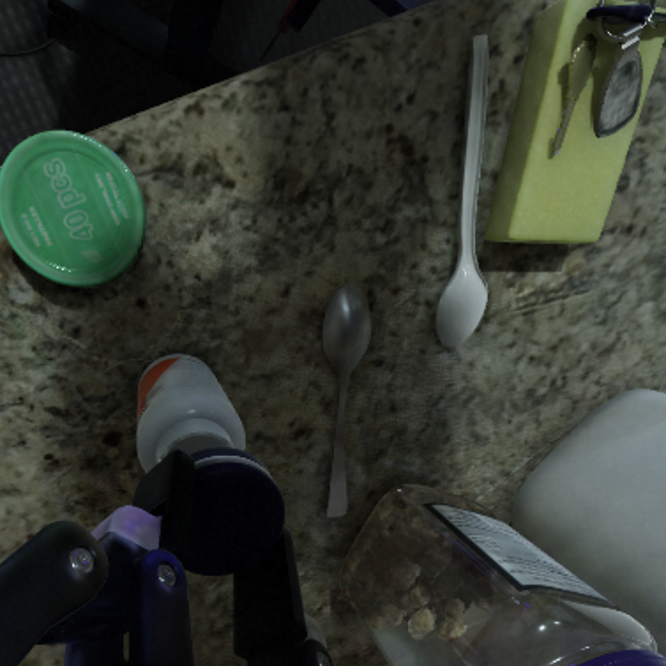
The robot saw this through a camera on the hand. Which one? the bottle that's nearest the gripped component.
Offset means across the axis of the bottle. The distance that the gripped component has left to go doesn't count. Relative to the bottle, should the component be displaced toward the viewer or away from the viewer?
Away from the viewer
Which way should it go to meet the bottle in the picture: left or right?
Left
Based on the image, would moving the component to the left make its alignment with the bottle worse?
No
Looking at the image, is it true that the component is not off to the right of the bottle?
No
